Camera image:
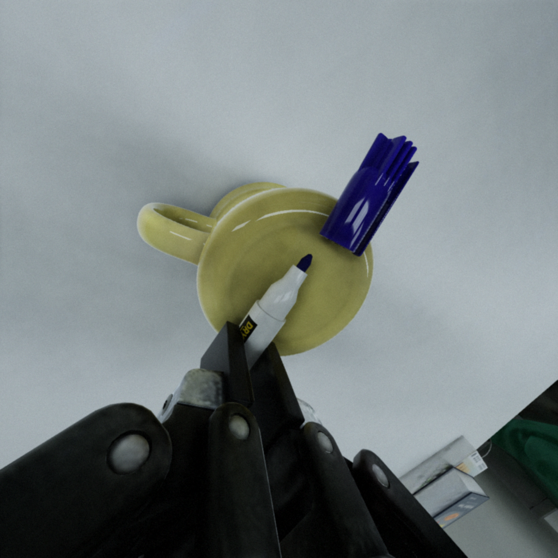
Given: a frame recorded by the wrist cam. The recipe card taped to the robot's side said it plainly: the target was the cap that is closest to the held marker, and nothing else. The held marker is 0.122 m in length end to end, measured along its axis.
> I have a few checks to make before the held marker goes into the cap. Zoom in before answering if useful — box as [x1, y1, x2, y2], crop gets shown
[240, 210, 360, 330]
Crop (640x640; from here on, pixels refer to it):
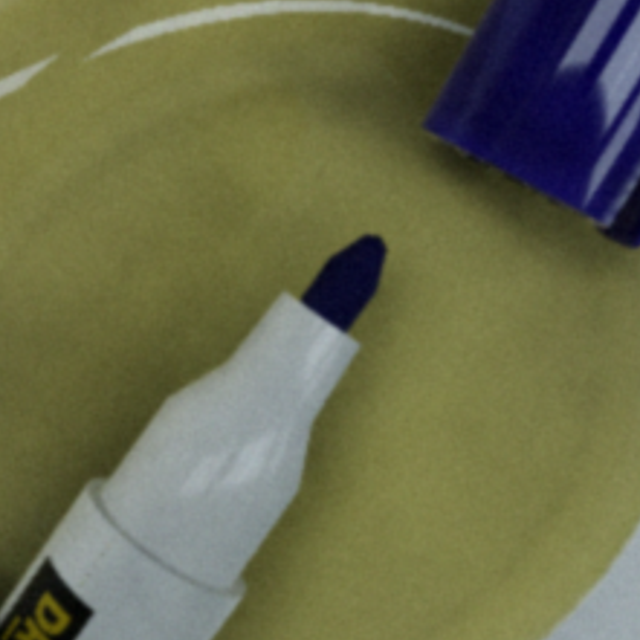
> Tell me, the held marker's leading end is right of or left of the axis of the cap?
left
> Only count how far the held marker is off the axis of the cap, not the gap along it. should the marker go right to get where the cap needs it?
yes
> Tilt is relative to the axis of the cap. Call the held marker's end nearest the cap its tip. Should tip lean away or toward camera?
toward
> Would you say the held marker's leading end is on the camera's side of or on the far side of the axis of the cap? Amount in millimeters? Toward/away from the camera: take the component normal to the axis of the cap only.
Hard to tell from this view: somewhere between 14 mm to the camera's side and 8 mm to the far side. A closer look or another angle would help.
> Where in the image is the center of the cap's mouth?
x=511, y=178
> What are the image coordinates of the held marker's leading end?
x=380, y=236
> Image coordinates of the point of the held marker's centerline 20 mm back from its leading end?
x=229, y=449
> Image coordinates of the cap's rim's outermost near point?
x=515, y=179
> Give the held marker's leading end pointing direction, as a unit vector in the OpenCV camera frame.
[0.57, -0.81, -0.12]
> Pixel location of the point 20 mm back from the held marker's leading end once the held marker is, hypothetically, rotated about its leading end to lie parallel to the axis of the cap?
x=256, y=454
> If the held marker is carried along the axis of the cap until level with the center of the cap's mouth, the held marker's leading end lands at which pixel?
x=436, y=137
